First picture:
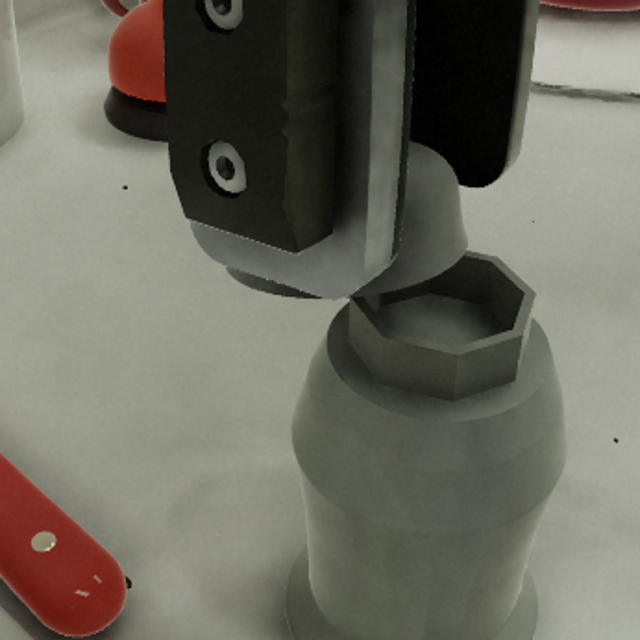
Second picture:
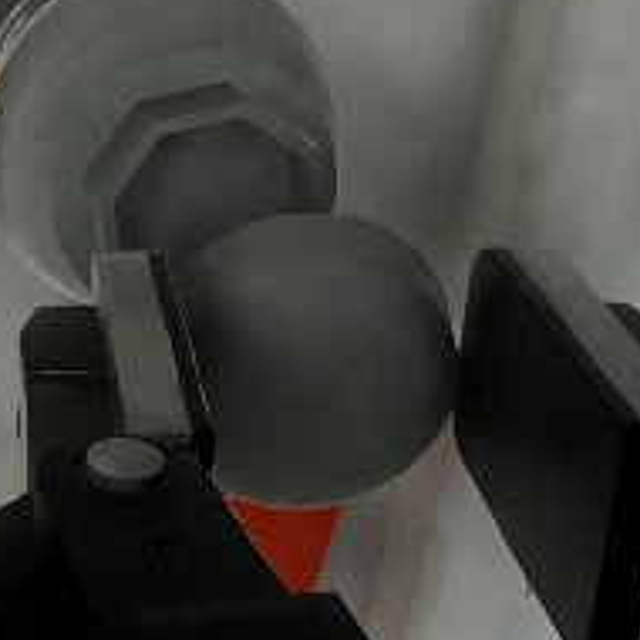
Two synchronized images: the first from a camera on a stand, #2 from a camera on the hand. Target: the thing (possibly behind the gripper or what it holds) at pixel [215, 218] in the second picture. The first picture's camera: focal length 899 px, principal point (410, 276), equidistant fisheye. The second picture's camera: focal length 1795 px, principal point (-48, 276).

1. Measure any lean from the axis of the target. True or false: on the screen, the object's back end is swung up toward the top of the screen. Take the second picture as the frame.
False
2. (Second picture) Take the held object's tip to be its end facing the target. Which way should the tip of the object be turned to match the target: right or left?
Left
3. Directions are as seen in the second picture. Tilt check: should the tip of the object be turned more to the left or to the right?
left
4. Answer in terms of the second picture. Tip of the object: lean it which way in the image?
Left
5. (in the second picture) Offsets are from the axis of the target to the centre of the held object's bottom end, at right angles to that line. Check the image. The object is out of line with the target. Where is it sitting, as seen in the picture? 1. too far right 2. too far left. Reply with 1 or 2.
1
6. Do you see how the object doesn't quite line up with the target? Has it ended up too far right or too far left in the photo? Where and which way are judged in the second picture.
It's ended up too far right.
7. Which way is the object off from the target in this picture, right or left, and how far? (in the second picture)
Right, 7 mm
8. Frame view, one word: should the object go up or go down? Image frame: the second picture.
up
